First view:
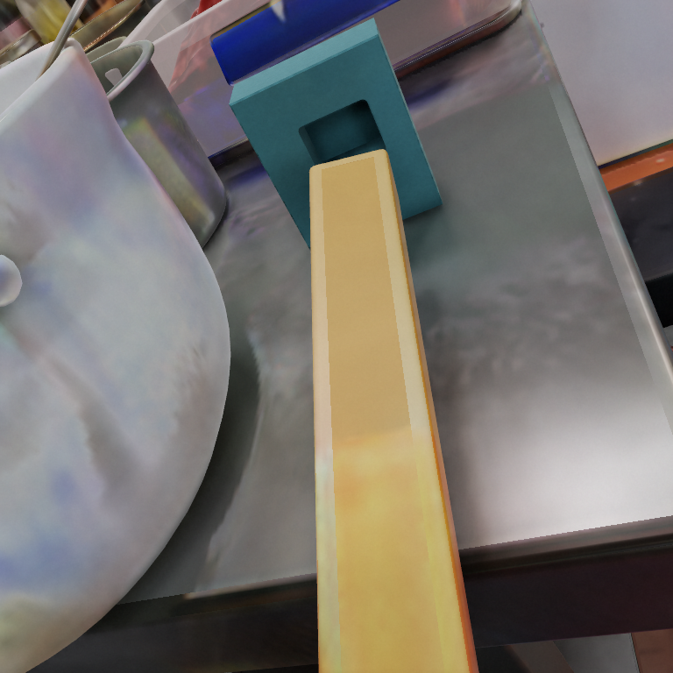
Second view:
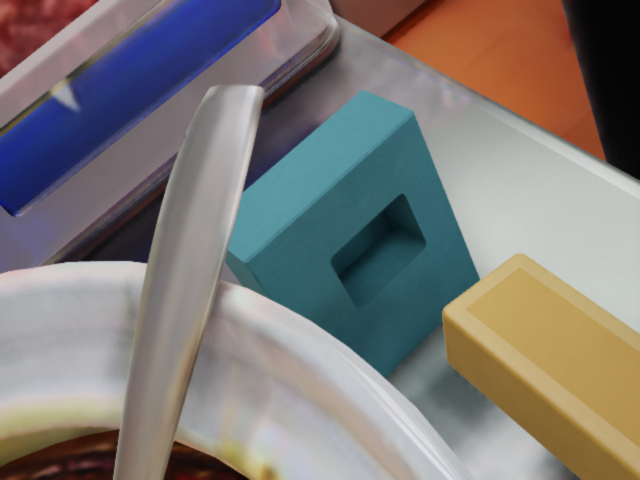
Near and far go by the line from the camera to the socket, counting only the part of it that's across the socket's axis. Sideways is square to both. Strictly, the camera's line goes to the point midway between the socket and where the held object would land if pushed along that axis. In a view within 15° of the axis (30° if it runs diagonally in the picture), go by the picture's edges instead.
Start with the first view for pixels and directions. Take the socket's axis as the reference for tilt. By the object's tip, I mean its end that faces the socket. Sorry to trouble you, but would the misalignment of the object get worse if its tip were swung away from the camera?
No
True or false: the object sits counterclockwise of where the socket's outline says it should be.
False.
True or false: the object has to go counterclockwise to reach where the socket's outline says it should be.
True.
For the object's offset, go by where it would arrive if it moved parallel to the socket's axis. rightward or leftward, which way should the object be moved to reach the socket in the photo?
leftward
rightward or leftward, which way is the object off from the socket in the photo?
rightward
